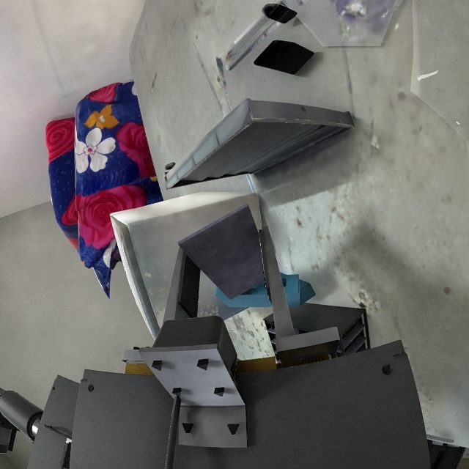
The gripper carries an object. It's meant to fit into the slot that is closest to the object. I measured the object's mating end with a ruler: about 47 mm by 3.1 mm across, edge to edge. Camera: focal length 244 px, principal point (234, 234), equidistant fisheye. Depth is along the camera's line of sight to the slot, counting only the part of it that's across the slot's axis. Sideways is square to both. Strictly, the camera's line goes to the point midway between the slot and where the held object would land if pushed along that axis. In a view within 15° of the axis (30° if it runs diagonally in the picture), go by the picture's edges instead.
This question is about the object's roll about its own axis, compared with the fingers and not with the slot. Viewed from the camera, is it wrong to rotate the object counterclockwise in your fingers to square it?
Yes

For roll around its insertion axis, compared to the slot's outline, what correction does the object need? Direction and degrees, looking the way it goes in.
Clockwise 30°

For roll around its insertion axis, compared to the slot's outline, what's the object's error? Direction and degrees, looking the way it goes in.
Counterclockwise 30°

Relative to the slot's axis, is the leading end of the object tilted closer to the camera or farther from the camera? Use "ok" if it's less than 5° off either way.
ok
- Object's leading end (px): (251, 287)
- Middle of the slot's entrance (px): (258, 283)
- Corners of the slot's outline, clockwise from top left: (232, 280), (286, 278), (286, 286), (232, 288)
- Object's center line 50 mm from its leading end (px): (237, 265)
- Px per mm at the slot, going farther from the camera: 1.0
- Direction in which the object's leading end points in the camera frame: [0.26, 0.52, 0.81]

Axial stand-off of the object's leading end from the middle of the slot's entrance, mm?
Can't tell exactly at this size: about 0 to 13 mm. A closer look would help.
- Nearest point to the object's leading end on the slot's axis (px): (258, 283)
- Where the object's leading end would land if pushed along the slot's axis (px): (251, 287)
